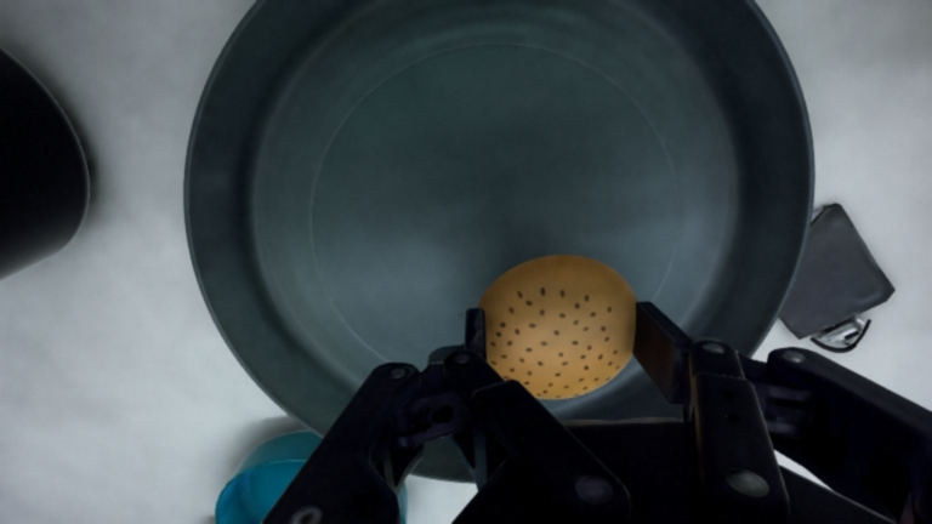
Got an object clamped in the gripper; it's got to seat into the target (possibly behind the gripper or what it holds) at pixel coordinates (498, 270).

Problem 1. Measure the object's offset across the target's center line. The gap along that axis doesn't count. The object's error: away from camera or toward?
Away from the camera.
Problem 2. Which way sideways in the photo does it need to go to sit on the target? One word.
left
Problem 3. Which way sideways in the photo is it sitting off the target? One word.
right
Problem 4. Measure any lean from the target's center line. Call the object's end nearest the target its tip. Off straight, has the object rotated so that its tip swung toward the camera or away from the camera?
Toward the camera
